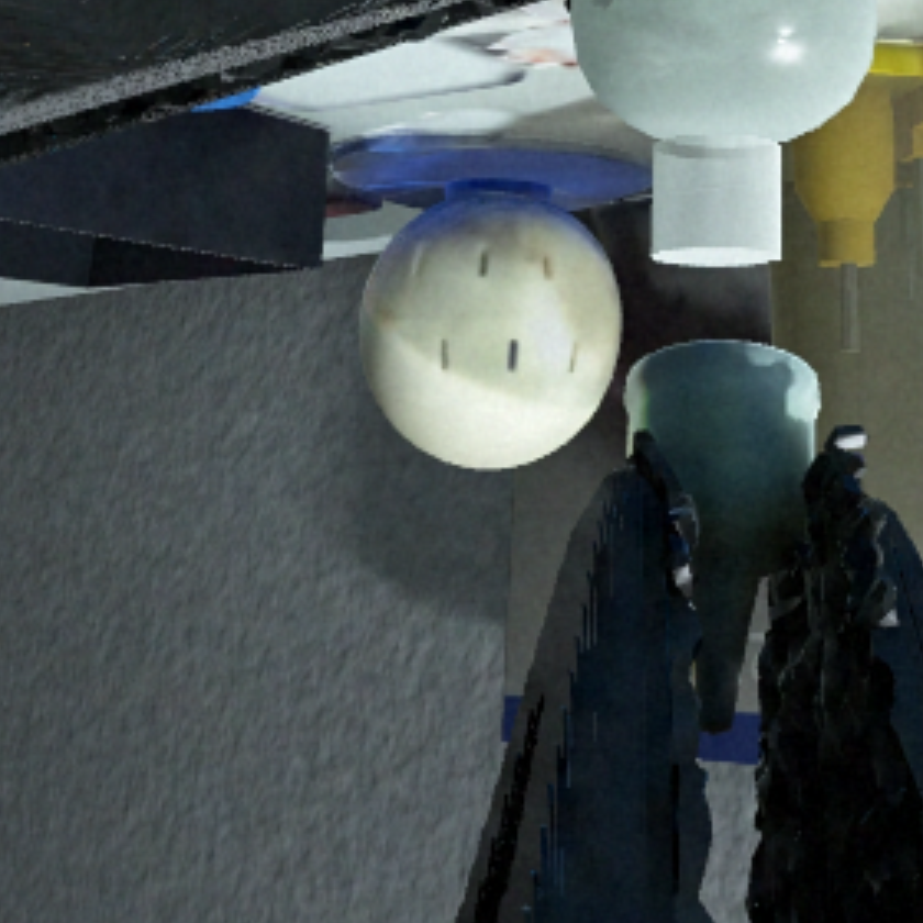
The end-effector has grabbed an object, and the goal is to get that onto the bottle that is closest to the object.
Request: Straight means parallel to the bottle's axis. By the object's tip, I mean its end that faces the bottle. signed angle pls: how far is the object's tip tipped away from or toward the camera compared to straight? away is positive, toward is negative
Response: +22.1°

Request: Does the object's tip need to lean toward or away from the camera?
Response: It needs to lean toward the camera.

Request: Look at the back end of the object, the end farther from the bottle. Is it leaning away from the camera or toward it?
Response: Toward it

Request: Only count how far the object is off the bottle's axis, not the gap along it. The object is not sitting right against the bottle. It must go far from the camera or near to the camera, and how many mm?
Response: Far from the camera, by 7.1 mm.

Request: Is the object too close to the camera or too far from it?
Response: Too close
